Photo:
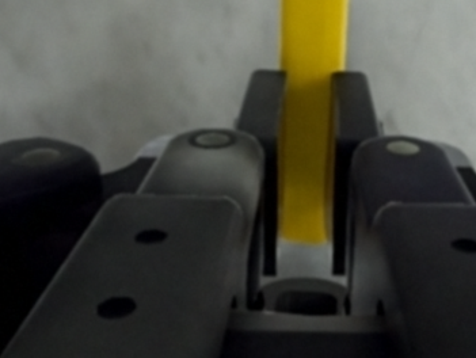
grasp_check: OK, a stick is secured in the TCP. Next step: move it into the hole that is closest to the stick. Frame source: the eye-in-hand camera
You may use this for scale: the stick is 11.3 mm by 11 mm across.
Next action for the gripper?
Twist the stick 8° anticlockwise, as seen from its back end. Then guide it straight in.
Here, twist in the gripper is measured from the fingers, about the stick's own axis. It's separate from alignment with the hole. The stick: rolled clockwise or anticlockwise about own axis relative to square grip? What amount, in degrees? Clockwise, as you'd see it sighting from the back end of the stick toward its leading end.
13° clockwise
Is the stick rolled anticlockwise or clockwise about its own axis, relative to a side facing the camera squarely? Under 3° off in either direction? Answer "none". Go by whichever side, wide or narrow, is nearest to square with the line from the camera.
clockwise
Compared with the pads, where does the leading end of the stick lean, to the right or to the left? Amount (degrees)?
0°
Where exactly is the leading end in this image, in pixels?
(306, 235)
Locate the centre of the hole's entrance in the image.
(305, 307)
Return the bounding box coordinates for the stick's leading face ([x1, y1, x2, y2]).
[275, 222, 335, 250]
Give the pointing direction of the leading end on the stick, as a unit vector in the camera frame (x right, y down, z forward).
[-0.04, 0.94, 0.34]
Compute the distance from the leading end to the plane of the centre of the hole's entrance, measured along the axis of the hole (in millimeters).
16.8
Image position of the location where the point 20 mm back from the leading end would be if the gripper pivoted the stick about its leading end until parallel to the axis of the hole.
(309, 142)
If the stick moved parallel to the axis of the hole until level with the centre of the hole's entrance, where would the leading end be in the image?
(303, 307)
